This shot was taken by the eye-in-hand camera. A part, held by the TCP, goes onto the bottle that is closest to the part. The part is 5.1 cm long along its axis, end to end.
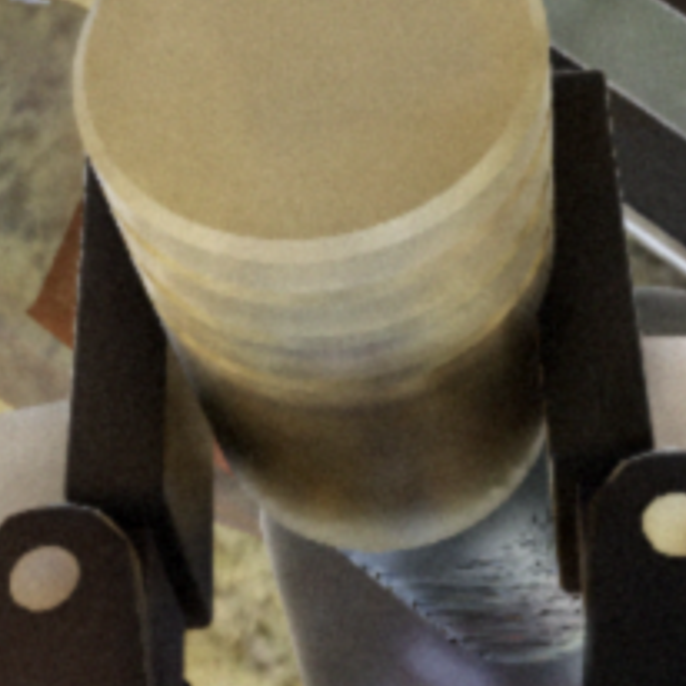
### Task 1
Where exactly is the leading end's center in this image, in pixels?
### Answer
(382, 390)
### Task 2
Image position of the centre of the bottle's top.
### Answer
(418, 421)
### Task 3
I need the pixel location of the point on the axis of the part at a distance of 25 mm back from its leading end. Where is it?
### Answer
(351, 248)
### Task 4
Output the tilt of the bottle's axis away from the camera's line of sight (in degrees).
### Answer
21.1
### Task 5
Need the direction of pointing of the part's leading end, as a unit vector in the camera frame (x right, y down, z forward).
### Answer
[0.10, 0.52, 0.85]
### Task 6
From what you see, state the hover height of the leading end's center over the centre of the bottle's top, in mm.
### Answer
16.9
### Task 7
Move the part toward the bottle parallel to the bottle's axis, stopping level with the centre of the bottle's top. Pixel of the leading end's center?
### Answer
(425, 442)
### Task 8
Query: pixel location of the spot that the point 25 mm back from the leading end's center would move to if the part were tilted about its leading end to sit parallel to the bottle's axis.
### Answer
(301, 293)
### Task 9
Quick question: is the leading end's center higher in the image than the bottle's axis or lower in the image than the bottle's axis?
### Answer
lower
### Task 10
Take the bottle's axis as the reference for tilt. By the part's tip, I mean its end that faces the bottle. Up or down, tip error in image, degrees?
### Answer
Down 8.0°
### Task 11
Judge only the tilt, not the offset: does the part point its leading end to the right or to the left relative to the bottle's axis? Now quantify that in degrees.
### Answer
8.6° left
